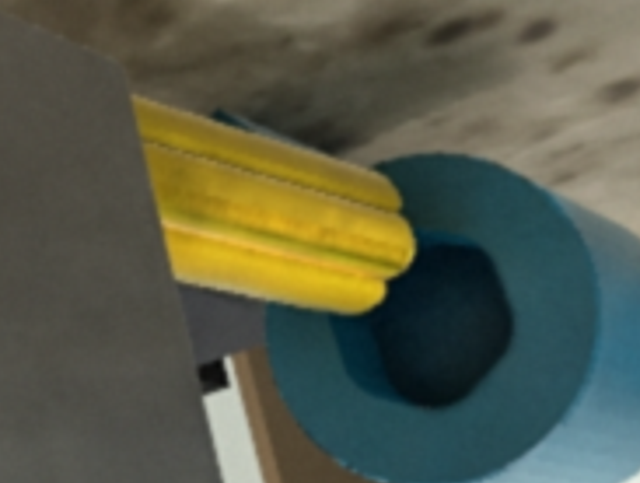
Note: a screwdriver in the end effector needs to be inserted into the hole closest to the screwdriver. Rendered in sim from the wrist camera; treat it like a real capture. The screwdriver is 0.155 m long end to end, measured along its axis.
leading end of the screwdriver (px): [354, 244]
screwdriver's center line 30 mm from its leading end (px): [180, 197]
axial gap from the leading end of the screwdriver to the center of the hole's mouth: 1.5 mm
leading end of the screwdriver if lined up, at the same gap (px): [410, 314]
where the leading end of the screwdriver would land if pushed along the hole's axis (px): [360, 246]
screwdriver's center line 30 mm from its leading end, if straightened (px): [209, 192]
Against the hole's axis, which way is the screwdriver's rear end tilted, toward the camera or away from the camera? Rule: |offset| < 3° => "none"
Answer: away
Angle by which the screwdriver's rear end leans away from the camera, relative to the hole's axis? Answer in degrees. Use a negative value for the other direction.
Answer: 6
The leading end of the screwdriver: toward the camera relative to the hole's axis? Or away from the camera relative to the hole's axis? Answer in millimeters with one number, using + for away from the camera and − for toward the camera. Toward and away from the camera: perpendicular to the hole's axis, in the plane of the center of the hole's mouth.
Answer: 8.8
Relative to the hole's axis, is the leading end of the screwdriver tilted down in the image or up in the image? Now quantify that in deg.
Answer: up, 3°
